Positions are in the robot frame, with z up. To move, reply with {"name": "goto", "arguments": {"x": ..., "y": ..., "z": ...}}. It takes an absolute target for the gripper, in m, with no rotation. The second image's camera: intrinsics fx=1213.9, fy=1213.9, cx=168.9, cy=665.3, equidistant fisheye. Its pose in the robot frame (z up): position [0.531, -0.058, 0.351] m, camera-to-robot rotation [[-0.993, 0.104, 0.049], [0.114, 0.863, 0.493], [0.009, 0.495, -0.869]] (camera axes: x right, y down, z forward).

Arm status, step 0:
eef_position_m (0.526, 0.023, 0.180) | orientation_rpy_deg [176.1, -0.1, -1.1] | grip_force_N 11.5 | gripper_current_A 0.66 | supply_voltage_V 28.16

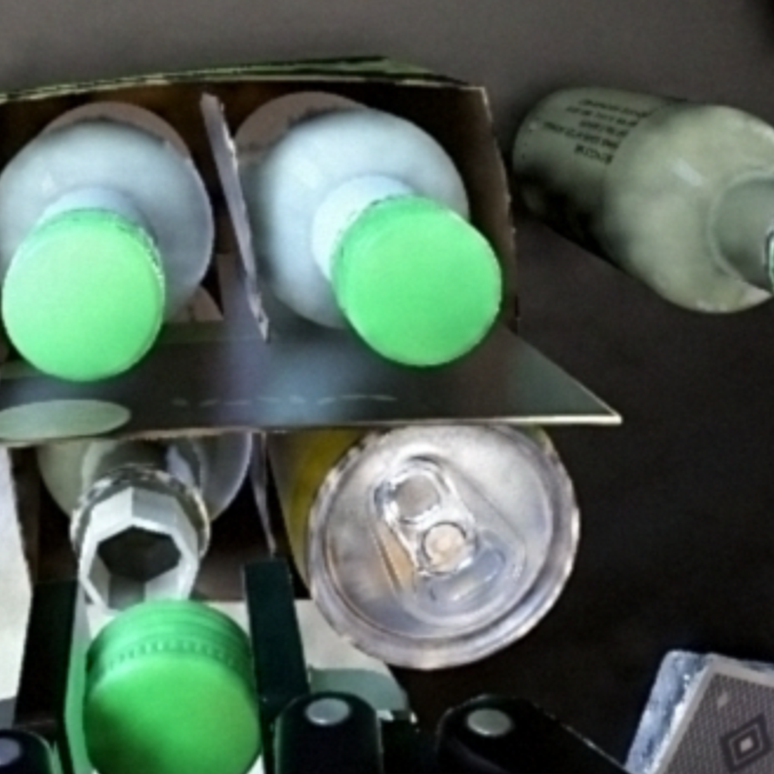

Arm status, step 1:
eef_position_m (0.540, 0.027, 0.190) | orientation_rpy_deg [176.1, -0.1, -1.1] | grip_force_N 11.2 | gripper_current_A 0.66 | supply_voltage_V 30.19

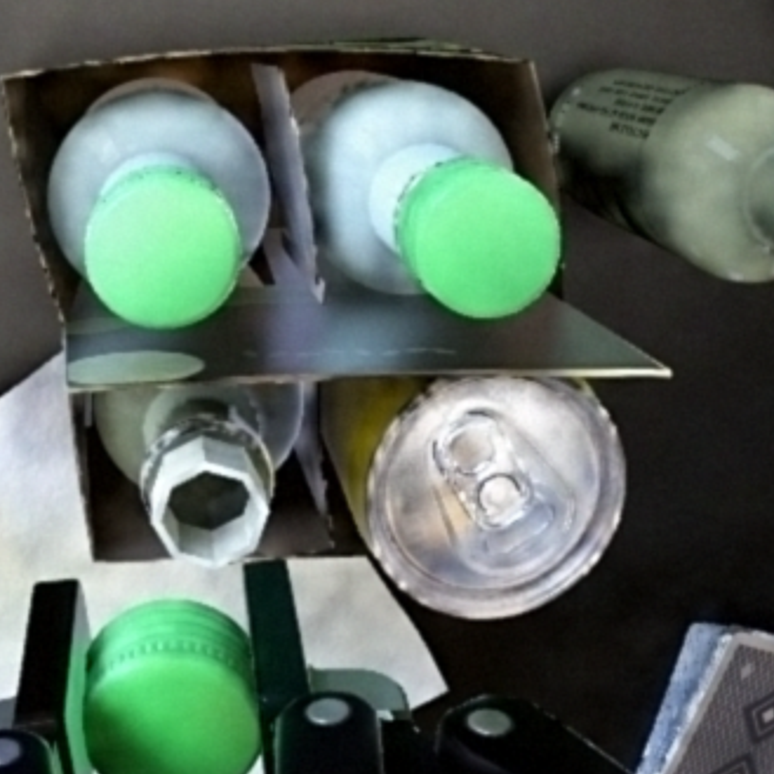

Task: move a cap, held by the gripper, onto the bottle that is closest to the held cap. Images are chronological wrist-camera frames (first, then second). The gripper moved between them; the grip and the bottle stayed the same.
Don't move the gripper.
{"name": "goto", "arguments": {"x": 0.540, "y": 0.027, "z": 0.190}}

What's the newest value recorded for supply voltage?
30.19 V
